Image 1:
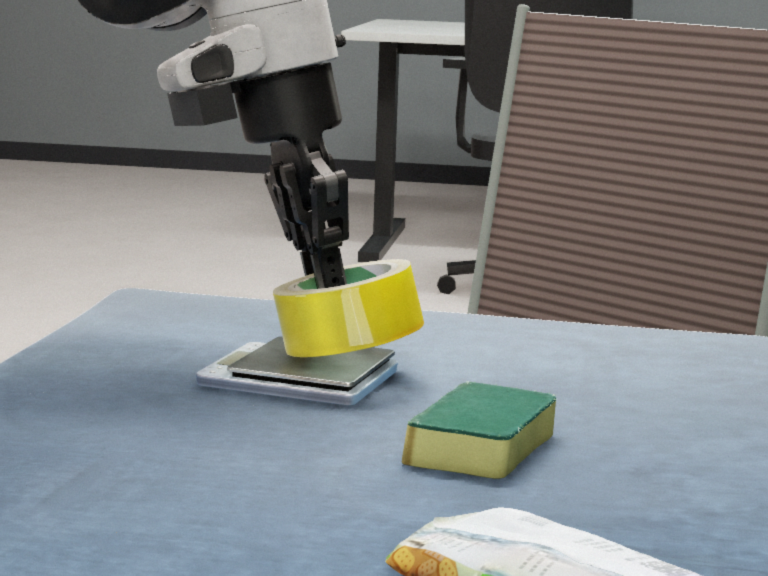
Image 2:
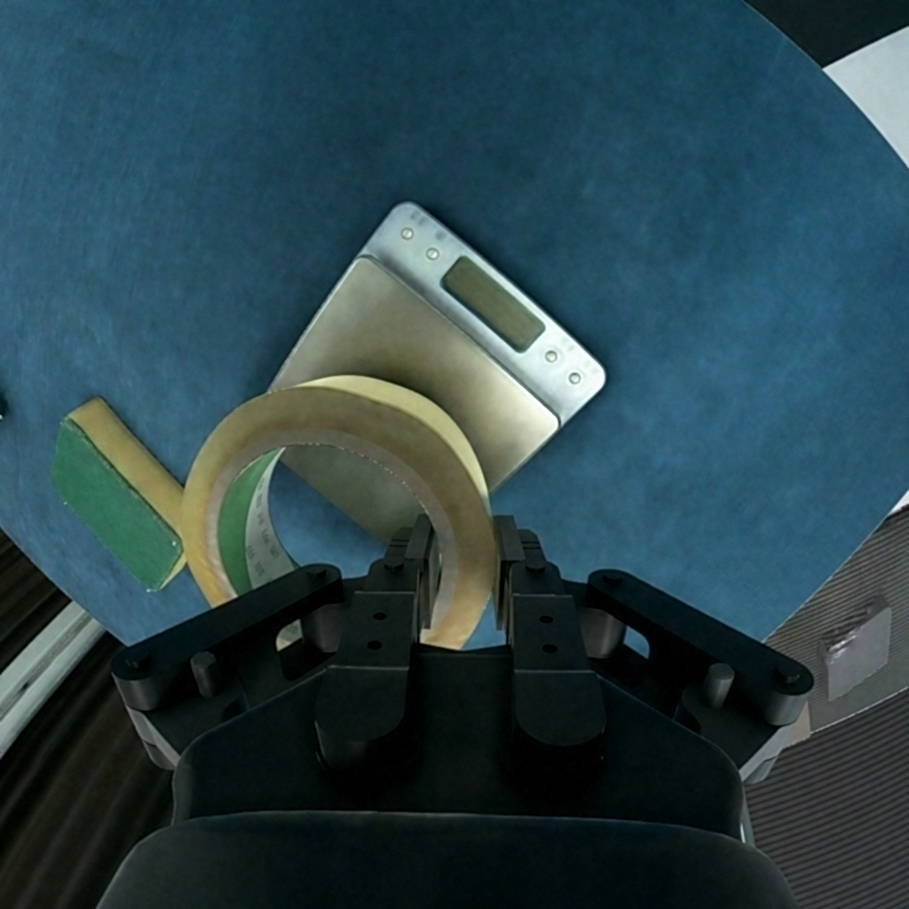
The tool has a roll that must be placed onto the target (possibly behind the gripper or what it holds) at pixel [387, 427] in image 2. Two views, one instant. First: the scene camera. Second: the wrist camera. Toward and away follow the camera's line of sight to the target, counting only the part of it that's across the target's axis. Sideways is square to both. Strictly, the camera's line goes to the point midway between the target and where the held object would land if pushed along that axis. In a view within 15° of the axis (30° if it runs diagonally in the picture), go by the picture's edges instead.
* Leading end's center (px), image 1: x=355, y=337
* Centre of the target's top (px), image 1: x=313, y=358
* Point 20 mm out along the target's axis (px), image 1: x=313, y=331
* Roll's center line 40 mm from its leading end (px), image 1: x=344, y=284
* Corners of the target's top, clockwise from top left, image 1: x=224, y=367, x=277, y=335, x=397, y=349, x=352, y=383
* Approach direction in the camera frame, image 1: [-0.03, 0.97, 0.22]
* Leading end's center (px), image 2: x=354, y=510
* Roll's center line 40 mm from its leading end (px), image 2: x=327, y=553
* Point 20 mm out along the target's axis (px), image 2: x=371, y=447
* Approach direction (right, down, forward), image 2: [0.16, -0.41, 0.90]
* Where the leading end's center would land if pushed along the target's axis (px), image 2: x=367, y=489
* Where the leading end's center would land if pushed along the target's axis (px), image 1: x=355, y=359
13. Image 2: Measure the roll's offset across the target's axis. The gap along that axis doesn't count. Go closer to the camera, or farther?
Closer.
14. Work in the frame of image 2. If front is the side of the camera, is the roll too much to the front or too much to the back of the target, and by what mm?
Too much to the back, 30 mm.
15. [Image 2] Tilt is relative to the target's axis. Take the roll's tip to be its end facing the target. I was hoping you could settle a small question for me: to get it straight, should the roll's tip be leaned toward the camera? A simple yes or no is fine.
Yes
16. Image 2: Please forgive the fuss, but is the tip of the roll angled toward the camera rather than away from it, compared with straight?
No
